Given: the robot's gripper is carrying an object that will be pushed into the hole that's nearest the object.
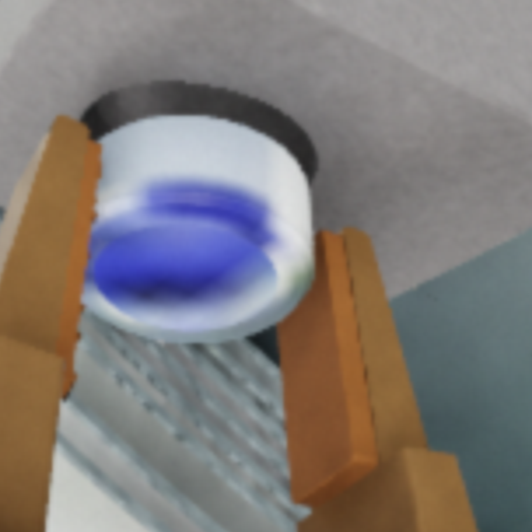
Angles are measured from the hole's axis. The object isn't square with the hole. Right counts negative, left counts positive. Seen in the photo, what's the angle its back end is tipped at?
-5°

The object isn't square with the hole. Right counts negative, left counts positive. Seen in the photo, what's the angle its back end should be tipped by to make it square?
5°

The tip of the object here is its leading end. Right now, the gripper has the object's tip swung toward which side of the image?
Left

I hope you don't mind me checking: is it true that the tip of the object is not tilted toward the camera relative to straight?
Yes
